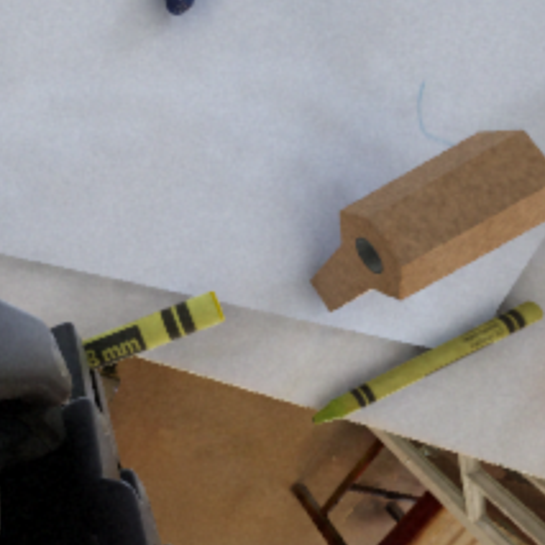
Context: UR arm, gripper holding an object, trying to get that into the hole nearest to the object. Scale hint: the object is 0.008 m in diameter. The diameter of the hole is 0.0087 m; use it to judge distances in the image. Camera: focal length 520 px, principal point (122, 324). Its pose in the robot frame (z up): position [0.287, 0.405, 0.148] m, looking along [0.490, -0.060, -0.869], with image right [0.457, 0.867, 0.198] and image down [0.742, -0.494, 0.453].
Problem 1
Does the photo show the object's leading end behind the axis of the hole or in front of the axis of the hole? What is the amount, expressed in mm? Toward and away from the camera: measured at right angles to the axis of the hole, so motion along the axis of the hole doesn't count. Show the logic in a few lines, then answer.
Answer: Leading end at (219, 305), hole at (368, 255)
Gap along the axis ≈ 36.2 mm
Pushed straight in, it lands at (353, 229)
Its miss has a component of 0.9 px toward the viewer
Scale that way ≈ 1.75 px/mm
Offset = 0.9 / 1.75 = 0.5 mm
Answer: 0.5 mm in front

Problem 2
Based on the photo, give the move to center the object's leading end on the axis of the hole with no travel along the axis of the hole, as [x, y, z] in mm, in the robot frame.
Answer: [6.1, 0.0, 3.6]

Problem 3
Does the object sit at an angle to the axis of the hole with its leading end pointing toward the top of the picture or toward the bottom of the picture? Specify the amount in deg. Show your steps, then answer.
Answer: Leading end at (219, 305)
30 mm back along its center line: (105, 349)
If it were straight, that would be at (111, 366)
The difference has a component of 18.6 px toward the top of the picture
At about 4.05 px/mm, that's 18.6 / 4.05 = 4.6 mm
Its back end leans asin(4.6 / 30) = 9° that way, so its leading end points toward the bottom of the picture
Answer: 9 deg down

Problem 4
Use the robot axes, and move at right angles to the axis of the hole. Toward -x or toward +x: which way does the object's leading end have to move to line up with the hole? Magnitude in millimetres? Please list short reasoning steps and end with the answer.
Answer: Move toward the bottom of the picture ≈ 7.1 mm, along [0.83, 0.00, 0.56]
Move away from the viewer ≈ 0.5 mm, along [0.56, 0.00, -0.83]
x: 7.1 × 0.83 + 0.5 × 0.56 = 6.2 mm
Answer: 6.2 mm +x
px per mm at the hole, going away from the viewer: 1.8
